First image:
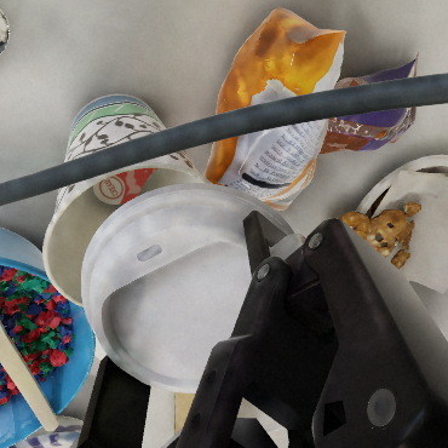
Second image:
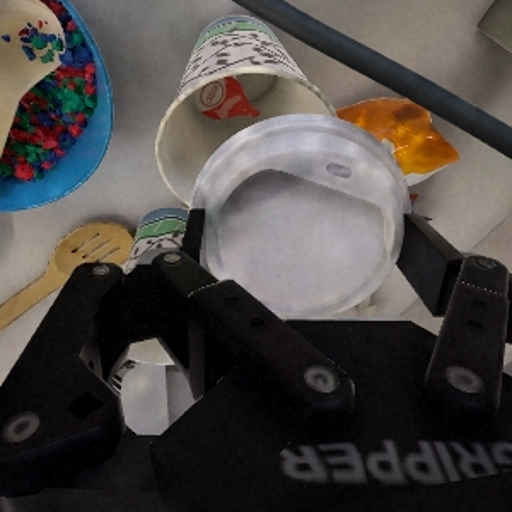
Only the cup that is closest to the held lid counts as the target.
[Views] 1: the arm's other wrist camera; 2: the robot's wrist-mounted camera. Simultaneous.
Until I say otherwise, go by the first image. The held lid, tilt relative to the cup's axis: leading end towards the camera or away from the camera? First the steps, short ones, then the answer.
Leading end at (195, 284)
10 mm back along its center line: (194, 302)
If it were straight, that would be at (202, 304)
The difference has a component of 3.3 px towards the camera
At about 1.78 px/mm, that's 3.3 / 1.78 = 1.9 mm
Its back end leans asin(1.9 / 10) = 11° that way, so its leading end points away from the camera
Final answer: away
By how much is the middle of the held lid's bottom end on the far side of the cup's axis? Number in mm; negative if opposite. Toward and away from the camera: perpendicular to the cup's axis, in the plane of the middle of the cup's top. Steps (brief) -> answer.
The first image: leading end at (195, 284), cup at (141, 244)
The second image: leading end at (297, 222), cup at (249, 156)
Let g be the gap along the axis, d the offset away from the first image's camera, and s the offset to the right in the first image
s ≈ 17.0 mm
In the first image it looks 21.7 mm out along the axis: 0.67 g + 0.74 d - 0.04 s = 21.7
In the second image it looks 16.3 mm across the axis (right is positive): -0.71 d + 0.7 s = 16.3
Solving: g = 40.2 mm, d = -6.2 mm
Final answer: -6.2
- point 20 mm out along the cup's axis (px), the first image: (149, 274)
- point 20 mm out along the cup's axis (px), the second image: (253, 183)
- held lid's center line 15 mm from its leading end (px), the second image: (301, 240)
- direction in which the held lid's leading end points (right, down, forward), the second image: [0.03, -0.42, 0.91]
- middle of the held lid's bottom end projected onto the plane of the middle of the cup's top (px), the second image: (284, 165)
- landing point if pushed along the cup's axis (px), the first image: (173, 222)
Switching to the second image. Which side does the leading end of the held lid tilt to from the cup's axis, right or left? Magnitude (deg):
right, 1 degree
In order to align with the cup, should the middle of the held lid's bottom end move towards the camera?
yes
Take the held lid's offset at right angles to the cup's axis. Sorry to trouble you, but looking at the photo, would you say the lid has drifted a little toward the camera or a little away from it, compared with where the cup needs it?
away
